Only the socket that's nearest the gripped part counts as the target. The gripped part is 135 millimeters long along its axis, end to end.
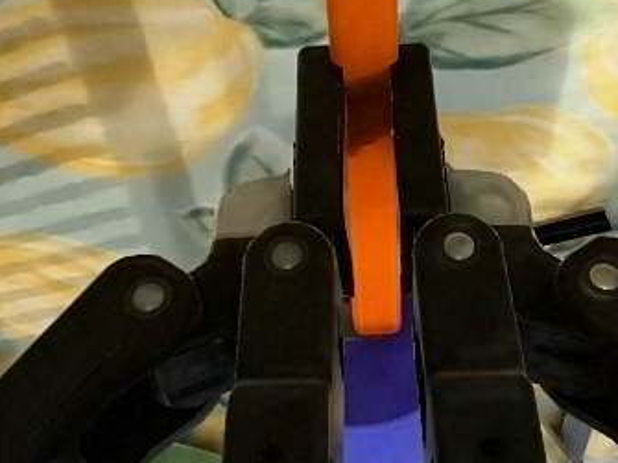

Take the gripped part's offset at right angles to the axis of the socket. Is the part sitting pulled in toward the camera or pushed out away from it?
Pulled in toward the camera, 2.0 mm.
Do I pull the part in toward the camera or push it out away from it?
Push it out away from the camera, 2.0 mm.
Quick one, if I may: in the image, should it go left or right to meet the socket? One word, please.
left
